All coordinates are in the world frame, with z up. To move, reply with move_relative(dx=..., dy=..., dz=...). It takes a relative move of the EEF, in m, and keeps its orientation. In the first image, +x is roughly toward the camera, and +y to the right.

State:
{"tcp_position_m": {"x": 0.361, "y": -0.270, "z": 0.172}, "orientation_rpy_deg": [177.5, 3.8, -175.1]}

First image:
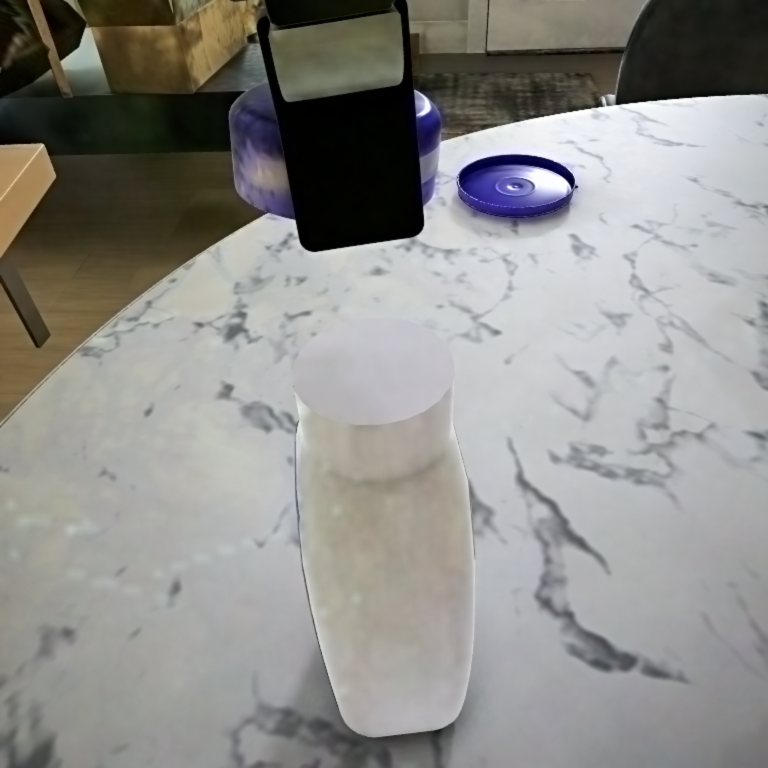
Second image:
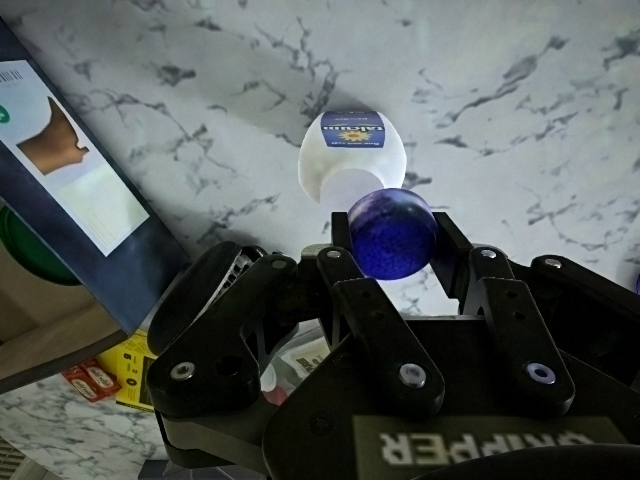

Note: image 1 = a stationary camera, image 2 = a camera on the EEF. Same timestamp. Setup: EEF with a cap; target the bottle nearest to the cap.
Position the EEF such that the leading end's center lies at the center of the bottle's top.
move_relative(dx=0.014, dy=0.005, dz=-0.036)
